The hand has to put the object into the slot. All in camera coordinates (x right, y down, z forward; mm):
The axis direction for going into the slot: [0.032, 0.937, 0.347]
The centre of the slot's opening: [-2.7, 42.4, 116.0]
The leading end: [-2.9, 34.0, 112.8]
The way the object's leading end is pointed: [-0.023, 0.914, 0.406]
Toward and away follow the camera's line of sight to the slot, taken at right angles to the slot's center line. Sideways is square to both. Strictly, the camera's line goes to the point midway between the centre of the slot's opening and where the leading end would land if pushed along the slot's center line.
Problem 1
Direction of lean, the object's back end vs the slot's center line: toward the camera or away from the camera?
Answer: Toward

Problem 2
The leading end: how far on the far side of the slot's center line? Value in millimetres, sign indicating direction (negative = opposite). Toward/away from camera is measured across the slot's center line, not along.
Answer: 0

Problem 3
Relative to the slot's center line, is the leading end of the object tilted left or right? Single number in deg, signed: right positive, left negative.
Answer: -3
